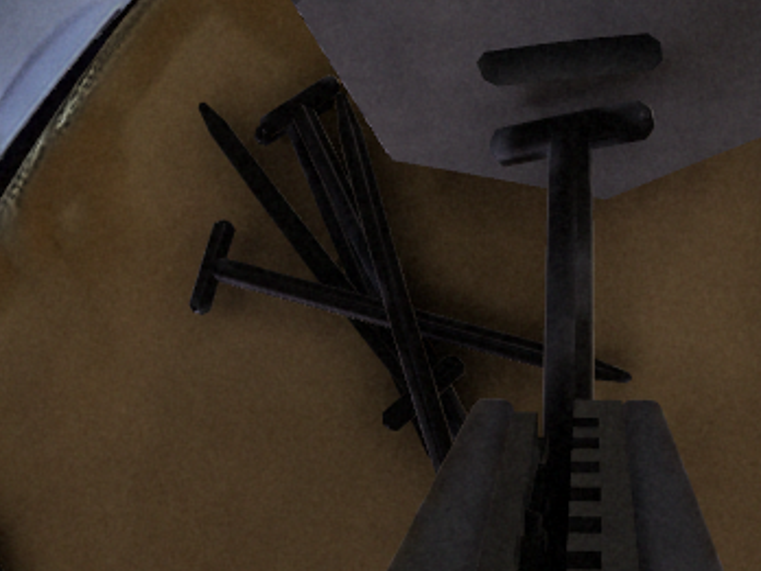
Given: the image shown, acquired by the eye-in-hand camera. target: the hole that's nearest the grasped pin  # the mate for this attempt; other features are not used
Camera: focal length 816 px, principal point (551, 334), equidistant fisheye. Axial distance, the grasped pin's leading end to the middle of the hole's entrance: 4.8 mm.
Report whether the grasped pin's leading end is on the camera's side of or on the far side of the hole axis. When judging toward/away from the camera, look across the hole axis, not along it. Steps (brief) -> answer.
Leading end at (570, 117), hole at (569, 60)
Gap along the axis ≈ 4.8 mm
Pushed straight in, it lands at (570, 85)
Its miss has a component of 25.7 px away from the camera
Scale that way ≈ 5.44 px/mm
Offset = 25.7 / 5.44 = 4.7 mm
Final answer: Far side

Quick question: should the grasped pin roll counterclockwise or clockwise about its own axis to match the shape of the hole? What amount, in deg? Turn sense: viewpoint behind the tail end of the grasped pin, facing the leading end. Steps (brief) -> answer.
Across its leading end, its midline runs from (494, 133) to (651, 100)
Matched to the hole, that would run from (488, 125) to (654, 110)
So it's rolled about 11° counterclockwise
Final answer: Clockwise, 11°
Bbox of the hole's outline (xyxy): [476, 34, 662, 85]
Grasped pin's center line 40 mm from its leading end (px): (567, 460)
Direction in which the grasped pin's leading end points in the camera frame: [0.02, -0.94, 0.35]
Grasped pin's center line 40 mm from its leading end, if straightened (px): (571, 457)
